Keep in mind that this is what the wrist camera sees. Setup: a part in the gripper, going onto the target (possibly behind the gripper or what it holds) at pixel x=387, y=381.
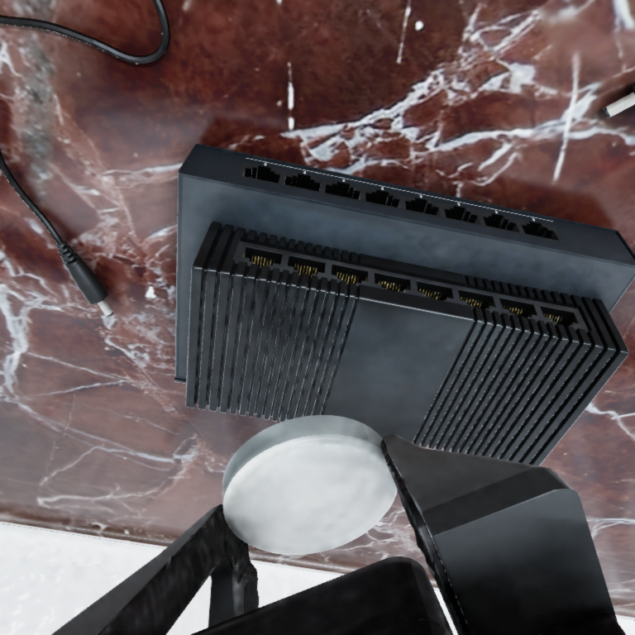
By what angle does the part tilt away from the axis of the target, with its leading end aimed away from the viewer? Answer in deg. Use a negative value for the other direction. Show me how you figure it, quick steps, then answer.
If it were straight, the part would be seen about 57° from end-on
It's seen about 50° from end-on
Its back end leans 57 - 50 = 7° toward the viewer, so its leading end points away from the viewer
So: 7
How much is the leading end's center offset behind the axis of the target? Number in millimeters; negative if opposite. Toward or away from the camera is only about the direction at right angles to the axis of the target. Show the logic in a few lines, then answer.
Leading end at (308, 477), target at (387, 381)
Gap along the axis ≈ 42.9 mm
Pushed straight on, it lands at (318, 369)
Its miss has a component of 9.3 px toward the viewer
Scale that way ≈ 2.02 px/mm
Offset = 9.3 / 2.02 = 4.6 mm
So: -4.6
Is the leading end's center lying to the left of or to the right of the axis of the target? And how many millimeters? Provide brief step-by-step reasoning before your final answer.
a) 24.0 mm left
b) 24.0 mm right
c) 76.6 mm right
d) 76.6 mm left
Leading end at (308, 477), target at (387, 381)
Gap along the axis ≈ 42.9 mm
Pushed straight on, it lands at (318, 369)
Its miss has a component of 69.3 px to the left
Scale that way ≈ 2.89 px/mm
Offset = 69.3 / 2.89 = 24.0 mm
So: a
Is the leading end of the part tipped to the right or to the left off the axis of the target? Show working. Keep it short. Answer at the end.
Leading end at (308, 477)
10 mm back along its center line: (314, 506)
If it were straight, that would be at (305, 509)
The difference has a component of 9.2 px to the right
At about 3.72 px/mm, that's 9.2 / 3.72 = 2.5 mm
Its back end leans asin(2.5 / 10) = 14° that way, so its leading end points to the left
So: Left
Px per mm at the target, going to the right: 2.9
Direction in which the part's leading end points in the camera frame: [-0.18, -0.53, 0.83]
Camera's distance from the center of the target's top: 18.7 cm
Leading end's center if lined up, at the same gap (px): (392, 490)
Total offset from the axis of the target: 24.4 mm
